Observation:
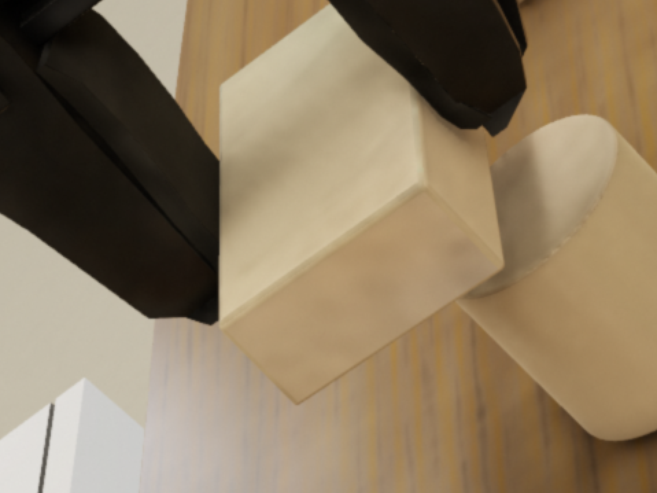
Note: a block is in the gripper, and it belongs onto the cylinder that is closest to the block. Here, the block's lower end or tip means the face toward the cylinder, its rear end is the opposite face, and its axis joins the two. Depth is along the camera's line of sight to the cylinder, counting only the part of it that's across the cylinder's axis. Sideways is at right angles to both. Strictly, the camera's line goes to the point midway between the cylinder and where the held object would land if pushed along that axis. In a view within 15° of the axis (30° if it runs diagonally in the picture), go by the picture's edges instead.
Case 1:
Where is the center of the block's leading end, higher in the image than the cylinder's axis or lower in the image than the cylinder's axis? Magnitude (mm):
12.2 mm lower

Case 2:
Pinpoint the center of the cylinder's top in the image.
[523, 203]

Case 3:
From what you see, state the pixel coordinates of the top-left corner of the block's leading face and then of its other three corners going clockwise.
[288, 158], [470, 26], [506, 267], [295, 412]

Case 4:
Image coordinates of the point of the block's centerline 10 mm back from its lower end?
[336, 152]

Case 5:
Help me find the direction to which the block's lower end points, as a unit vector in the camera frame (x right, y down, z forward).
[0.62, 0.64, 0.45]

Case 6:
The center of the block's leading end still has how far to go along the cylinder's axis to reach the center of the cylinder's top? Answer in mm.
14.2 mm

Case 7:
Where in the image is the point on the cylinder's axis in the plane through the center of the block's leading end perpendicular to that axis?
[450, 130]

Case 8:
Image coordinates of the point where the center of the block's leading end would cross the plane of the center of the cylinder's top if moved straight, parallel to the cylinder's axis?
[462, 281]

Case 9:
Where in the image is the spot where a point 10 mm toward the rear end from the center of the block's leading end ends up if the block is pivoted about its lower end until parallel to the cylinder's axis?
[333, 155]
